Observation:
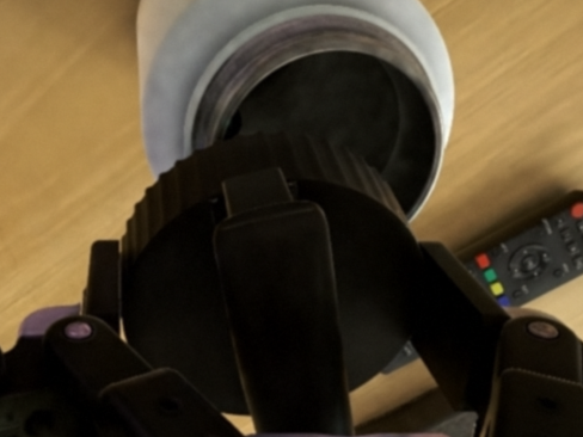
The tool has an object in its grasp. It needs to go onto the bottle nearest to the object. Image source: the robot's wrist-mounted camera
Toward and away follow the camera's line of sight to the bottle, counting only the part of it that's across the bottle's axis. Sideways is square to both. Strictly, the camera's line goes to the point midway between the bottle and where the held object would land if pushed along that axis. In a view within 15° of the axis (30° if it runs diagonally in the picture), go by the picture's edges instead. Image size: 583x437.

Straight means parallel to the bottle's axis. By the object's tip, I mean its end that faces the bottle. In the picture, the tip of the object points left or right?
right
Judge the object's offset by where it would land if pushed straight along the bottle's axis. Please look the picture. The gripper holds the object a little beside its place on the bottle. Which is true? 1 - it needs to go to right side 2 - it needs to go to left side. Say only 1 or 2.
1
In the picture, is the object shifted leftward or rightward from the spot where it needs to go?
It's shifted leftward.
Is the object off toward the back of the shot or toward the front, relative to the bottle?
Toward the back
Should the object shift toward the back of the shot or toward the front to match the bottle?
Toward the front
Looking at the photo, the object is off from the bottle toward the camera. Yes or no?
No
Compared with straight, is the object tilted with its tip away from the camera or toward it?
It's tilted with its tip toward the camera.
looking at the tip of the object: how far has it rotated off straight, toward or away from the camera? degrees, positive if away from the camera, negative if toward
-8°
